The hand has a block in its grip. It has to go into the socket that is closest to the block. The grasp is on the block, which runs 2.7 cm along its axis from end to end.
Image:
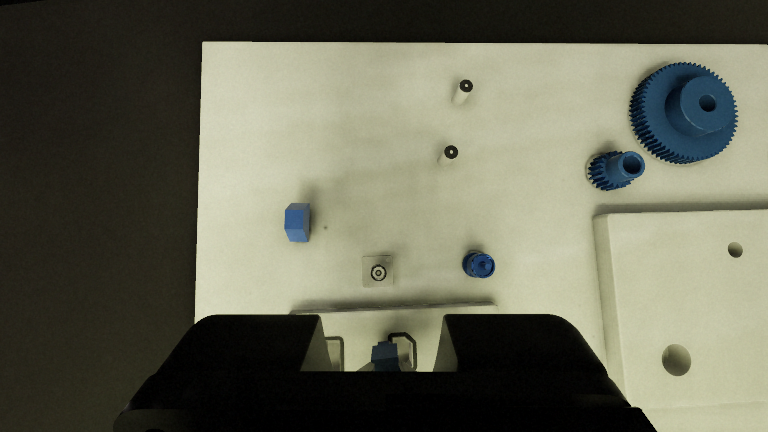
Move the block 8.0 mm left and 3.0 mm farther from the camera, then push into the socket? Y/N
No. That move goes the wrong way. Tilt the block's back end 5.5° right and 4.5° closer to the camera, pivoting on its leading end. Shift the block 8.0 mm right and 3.0 mm farther from the camera. Then push it straight in.
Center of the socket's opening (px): (402, 355)
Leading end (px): (387, 356)
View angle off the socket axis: 17.9°
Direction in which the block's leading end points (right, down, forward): [0.01, 0.01, 1.00]
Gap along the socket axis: 3.3 mm
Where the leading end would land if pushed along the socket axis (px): (386, 354)
